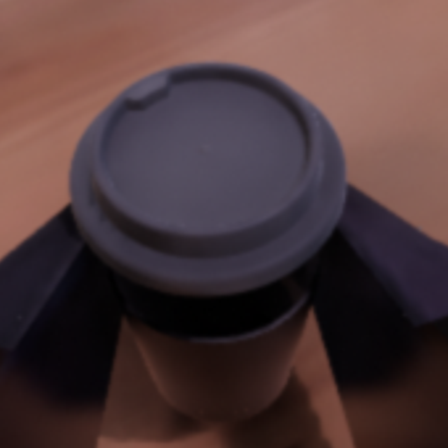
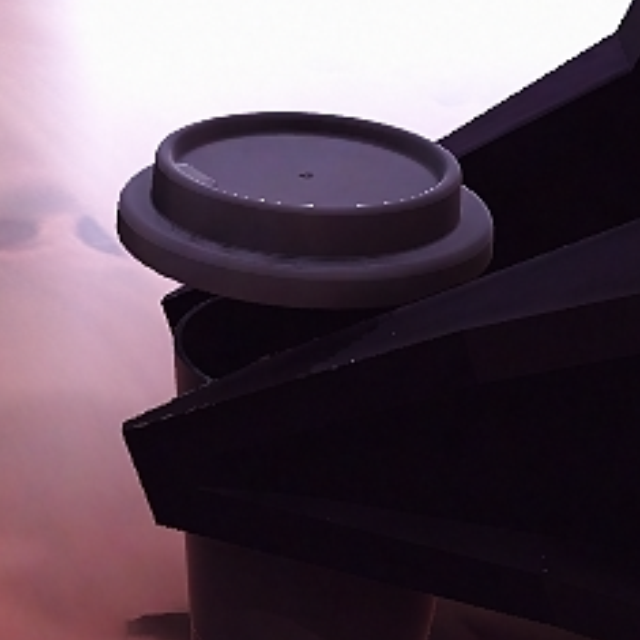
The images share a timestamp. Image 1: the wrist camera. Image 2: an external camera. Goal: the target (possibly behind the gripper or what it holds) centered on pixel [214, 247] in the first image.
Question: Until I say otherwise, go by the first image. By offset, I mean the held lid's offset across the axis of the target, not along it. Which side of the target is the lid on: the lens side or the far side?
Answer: the far side

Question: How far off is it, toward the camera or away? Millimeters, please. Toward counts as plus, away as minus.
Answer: -3.1 mm

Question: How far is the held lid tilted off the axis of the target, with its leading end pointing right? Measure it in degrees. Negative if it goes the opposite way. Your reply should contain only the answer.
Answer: 0

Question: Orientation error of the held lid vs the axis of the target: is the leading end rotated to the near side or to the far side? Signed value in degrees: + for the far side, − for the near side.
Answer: 1

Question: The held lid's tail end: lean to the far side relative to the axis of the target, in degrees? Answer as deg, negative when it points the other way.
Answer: -1
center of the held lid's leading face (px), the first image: (207, 179)
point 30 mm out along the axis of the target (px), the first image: (203, 98)
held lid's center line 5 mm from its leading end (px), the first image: (206, 155)
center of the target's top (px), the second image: (327, 342)
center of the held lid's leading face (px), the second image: (302, 233)
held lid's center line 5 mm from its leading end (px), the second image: (305, 185)
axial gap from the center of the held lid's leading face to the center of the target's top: 11.6 mm
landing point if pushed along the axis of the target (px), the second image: (296, 341)
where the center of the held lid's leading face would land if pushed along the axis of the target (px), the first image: (211, 230)
